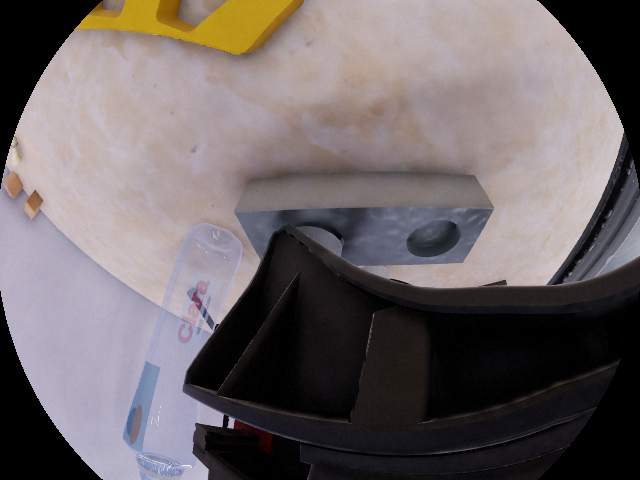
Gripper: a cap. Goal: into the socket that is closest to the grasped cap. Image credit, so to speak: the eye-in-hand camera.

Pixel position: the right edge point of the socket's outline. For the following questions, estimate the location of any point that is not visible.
(343,245)
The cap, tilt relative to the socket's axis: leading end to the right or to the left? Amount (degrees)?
4.5° right
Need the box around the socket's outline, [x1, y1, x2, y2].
[284, 221, 343, 258]
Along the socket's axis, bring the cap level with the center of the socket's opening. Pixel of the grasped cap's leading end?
(313,242)
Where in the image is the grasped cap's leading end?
(312,244)
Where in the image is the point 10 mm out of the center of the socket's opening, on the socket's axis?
(312,257)
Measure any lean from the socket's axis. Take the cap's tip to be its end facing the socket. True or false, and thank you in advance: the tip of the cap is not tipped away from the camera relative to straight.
True
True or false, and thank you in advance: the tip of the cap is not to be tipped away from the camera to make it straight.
False
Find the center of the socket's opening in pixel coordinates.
(314,242)
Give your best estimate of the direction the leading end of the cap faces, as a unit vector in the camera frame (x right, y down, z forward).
[0.17, -0.81, 0.57]
